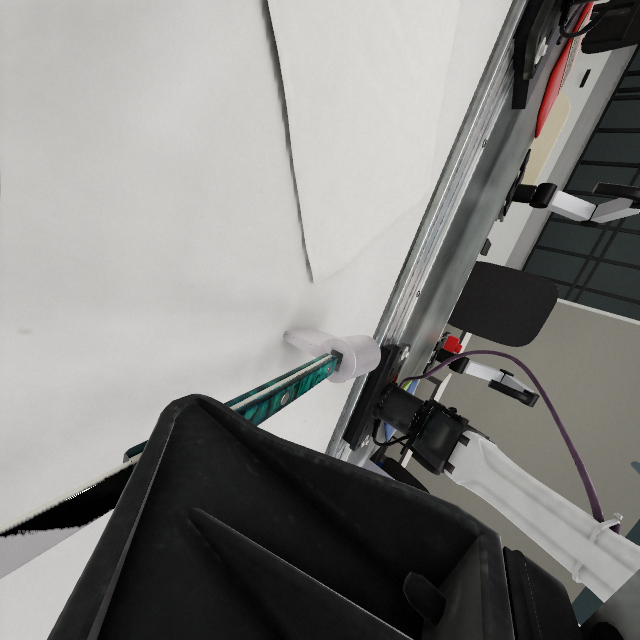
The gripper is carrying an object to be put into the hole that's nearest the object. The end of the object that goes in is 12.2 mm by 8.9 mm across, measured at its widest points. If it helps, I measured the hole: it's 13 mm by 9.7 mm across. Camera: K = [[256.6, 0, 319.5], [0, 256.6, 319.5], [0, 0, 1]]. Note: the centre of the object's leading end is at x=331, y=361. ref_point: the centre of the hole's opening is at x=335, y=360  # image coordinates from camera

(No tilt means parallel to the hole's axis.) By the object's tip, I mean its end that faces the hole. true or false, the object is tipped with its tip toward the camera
false

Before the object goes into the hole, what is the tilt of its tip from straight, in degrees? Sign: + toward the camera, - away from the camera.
-5°

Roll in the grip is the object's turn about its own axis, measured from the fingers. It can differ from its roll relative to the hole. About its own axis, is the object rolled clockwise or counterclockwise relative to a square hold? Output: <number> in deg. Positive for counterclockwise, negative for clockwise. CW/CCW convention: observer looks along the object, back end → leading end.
3

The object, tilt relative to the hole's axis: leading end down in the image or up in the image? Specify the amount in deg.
Up, 7°

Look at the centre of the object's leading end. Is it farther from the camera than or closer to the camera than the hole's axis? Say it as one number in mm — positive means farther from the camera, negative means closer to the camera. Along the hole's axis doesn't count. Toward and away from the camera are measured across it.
-1.6

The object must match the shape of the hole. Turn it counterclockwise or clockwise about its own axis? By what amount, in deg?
Counterclockwise, 3°
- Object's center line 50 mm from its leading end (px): x=286, y=387
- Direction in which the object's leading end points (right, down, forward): [0.46, -0.10, 0.88]
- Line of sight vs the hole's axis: 32°
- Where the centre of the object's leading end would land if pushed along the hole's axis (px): x=337, y=360
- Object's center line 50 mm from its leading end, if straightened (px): x=276, y=375
